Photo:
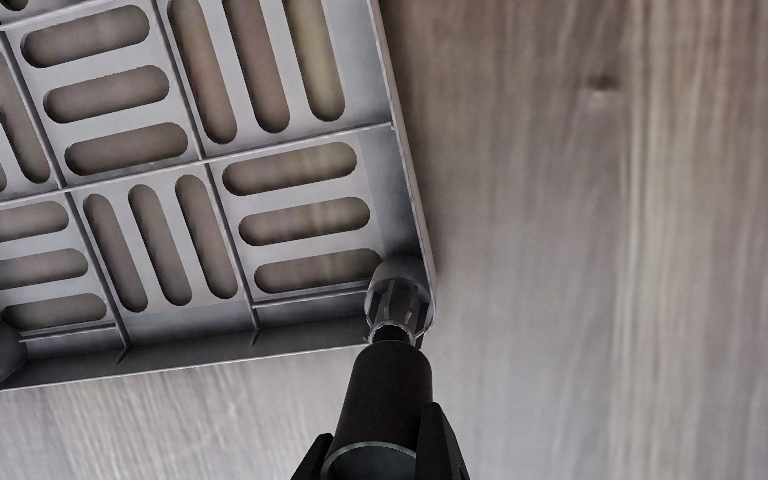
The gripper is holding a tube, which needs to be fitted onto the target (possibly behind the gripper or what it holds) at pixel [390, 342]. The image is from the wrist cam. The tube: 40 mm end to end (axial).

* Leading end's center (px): (392, 369)
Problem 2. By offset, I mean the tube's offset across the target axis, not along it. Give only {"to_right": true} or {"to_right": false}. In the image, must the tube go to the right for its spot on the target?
{"to_right": false}
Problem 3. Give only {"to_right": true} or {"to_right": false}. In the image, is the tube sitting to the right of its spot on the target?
{"to_right": true}
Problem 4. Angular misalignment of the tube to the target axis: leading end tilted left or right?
Left
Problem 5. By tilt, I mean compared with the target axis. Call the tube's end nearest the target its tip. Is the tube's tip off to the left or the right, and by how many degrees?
The left, 4.1°
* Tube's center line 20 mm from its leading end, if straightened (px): (383, 412)
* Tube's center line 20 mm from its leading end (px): (386, 420)
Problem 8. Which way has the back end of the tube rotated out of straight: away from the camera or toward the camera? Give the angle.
Away from the camera, 7.0°
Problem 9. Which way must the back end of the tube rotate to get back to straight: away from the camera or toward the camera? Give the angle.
Toward the camera, 7.0°
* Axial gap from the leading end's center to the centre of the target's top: 8.2 mm
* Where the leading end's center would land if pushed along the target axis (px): (396, 354)
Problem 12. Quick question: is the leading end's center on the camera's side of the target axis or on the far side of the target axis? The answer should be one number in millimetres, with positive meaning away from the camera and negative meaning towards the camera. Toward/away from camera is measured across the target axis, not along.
3.6
